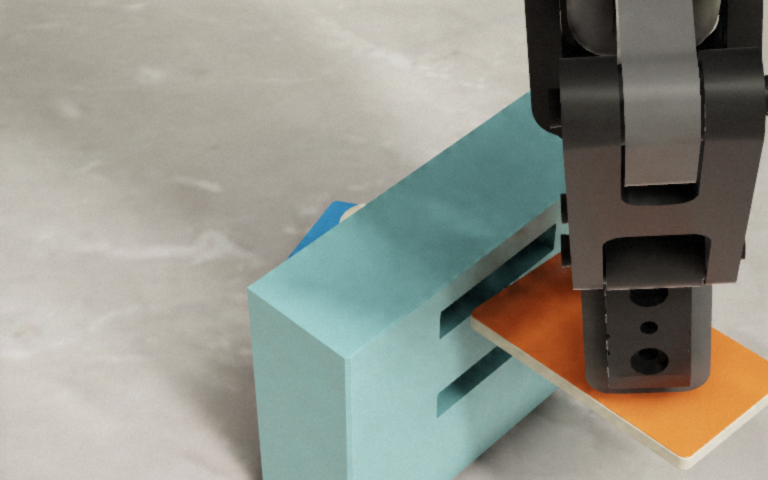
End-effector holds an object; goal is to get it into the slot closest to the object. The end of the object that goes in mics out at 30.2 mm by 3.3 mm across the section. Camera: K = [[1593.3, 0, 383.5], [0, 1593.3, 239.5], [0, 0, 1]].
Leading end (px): (521,283)
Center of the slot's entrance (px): (499,280)
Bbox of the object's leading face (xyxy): [467, 242, 573, 325]
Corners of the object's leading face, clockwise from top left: (467,312), (573,242), (572,254), (467,325)
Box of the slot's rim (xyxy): [439, 222, 556, 339]
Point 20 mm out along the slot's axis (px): (578,331)
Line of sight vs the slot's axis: 64.3°
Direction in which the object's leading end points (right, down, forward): [-0.68, -0.45, 0.58]
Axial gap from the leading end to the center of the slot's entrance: 3 mm
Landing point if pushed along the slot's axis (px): (509,275)
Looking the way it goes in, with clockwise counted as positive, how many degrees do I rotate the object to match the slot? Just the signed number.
-1.7
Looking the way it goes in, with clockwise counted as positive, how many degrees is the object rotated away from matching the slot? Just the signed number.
+1.7
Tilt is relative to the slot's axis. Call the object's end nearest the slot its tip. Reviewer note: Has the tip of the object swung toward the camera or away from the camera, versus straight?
The tip has swung 5.6° away from the camera.
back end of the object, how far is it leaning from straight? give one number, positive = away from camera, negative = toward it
-5.6°
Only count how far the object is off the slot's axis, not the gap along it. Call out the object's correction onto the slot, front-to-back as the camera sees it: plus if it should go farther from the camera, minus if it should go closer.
-3 mm
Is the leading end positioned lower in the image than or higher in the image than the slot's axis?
Higher
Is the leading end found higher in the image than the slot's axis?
Yes
